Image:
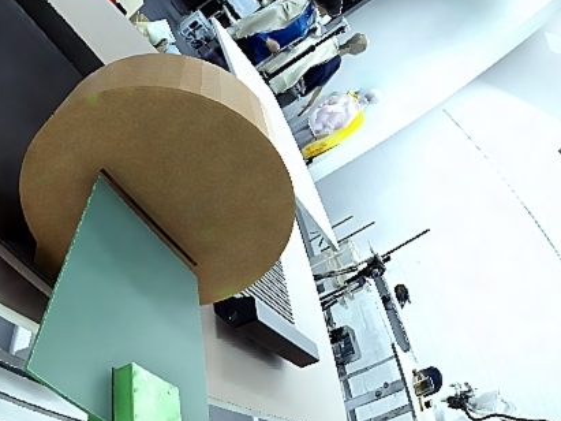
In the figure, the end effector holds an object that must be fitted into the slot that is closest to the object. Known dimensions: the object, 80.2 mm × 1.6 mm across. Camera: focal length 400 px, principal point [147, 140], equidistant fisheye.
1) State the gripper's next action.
Swing the object's back end 4.1 degrees left and 10.7 degrees farther from the camera, pivoting on its leading end. Then push it straight in.

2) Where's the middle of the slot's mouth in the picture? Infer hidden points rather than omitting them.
[152, 221]

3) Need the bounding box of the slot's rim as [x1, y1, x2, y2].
[99, 168, 198, 266]

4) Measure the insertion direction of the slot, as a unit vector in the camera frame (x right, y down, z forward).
[0.15, -0.47, 0.87]

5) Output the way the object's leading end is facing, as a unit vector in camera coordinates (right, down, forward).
[0.04, -0.32, 0.95]

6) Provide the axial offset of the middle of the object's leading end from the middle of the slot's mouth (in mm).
8.0 mm

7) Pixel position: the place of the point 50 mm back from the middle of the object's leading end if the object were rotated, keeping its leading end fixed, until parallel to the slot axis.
[133, 304]

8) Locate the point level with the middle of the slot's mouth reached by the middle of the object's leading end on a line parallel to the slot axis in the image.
[152, 221]
